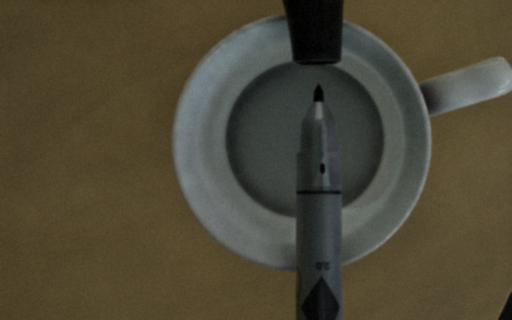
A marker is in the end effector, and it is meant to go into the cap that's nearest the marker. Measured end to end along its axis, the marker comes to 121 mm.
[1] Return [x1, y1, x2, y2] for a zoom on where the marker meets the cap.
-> [260, 40, 390, 170]
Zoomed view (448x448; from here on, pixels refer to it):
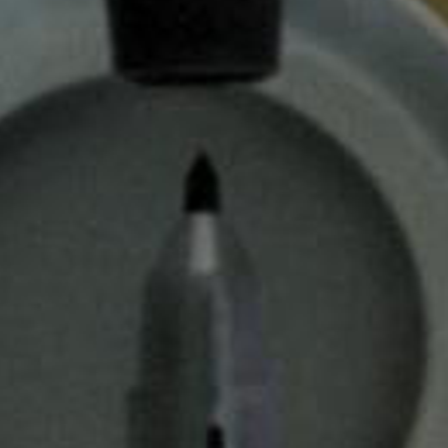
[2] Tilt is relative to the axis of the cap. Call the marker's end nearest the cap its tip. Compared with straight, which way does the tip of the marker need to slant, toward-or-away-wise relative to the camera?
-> Toward the camera
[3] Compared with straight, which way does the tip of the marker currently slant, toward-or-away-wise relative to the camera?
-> Away from the camera
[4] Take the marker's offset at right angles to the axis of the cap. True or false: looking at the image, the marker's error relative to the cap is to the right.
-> True
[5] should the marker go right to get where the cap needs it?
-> no
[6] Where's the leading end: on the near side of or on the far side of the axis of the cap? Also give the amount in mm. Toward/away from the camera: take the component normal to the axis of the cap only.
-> Unclear from this view: probably between 8 mm to the near side and 6 mm to the far side. A closer look or another angle would help.
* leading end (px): x=201, y=147
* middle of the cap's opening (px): x=195, y=77
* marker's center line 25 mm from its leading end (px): x=202, y=401
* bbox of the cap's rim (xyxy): [123, 69, 268, 84]
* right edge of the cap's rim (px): x=268, y=76
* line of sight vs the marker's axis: 79°
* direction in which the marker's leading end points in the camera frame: [0.01, -1.00, 0.06]
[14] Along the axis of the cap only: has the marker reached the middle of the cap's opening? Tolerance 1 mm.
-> no
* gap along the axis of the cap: 7 mm
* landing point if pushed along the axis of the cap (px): x=202, y=79
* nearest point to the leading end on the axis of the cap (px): x=195, y=145
